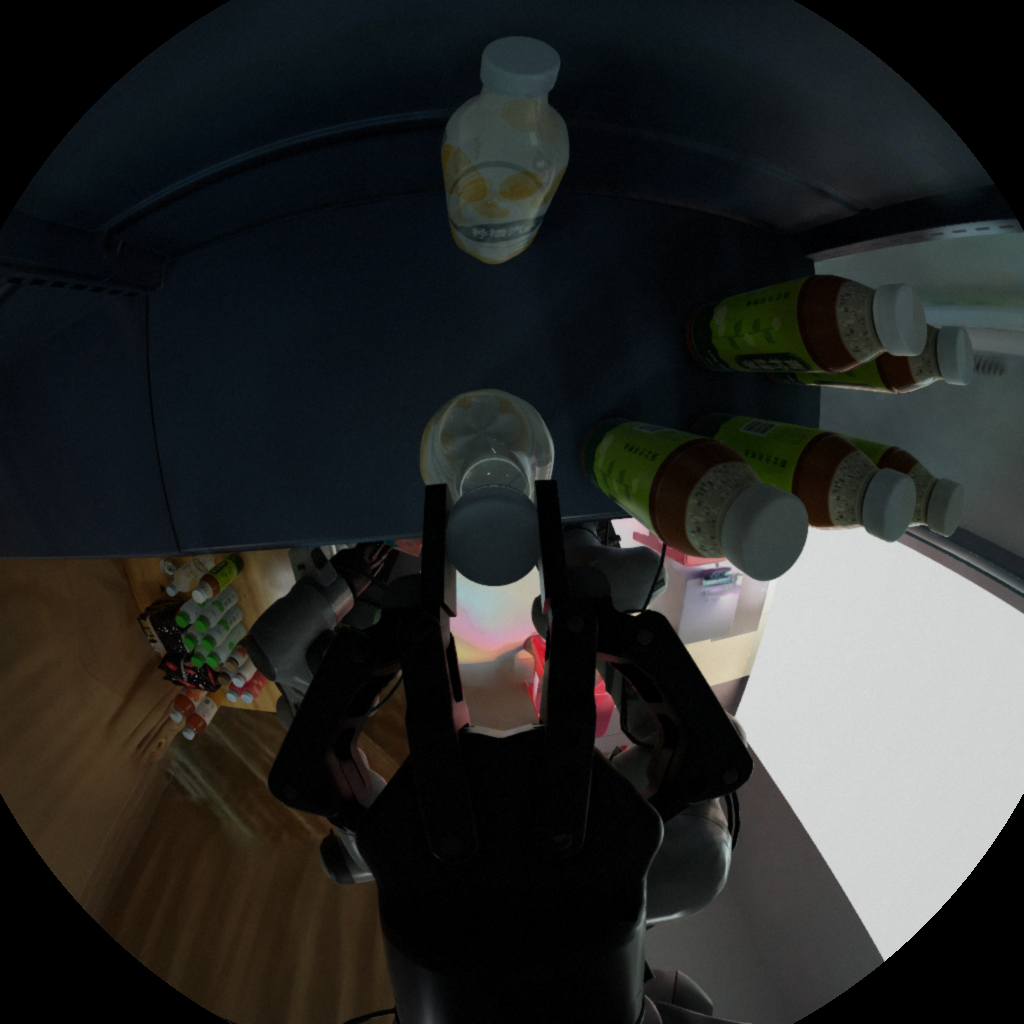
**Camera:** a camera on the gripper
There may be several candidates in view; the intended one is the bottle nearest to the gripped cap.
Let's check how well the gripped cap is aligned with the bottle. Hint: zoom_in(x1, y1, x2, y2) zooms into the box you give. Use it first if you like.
zoom_in(390, 440, 590, 640)
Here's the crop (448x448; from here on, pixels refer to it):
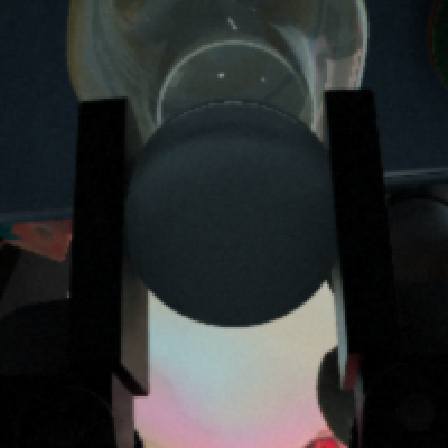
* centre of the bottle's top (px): (233,117)
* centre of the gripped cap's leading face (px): (234,195)
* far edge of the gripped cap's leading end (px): (249,286)
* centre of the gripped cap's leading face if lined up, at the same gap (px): (234,122)
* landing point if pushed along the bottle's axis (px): (233,189)
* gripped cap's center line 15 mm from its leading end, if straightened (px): (239,234)
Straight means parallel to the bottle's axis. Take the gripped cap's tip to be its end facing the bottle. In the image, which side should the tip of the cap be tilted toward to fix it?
Left
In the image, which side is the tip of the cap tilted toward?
Right
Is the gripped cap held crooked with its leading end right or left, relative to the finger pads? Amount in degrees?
left, 1°
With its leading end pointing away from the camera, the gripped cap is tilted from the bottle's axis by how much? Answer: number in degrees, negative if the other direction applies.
1
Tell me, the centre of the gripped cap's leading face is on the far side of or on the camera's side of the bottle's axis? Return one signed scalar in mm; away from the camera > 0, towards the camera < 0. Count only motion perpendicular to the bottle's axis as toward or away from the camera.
10.9
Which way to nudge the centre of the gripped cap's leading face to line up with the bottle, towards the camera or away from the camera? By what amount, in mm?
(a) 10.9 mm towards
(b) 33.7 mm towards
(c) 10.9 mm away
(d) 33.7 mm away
a
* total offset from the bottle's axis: 11.1 mm
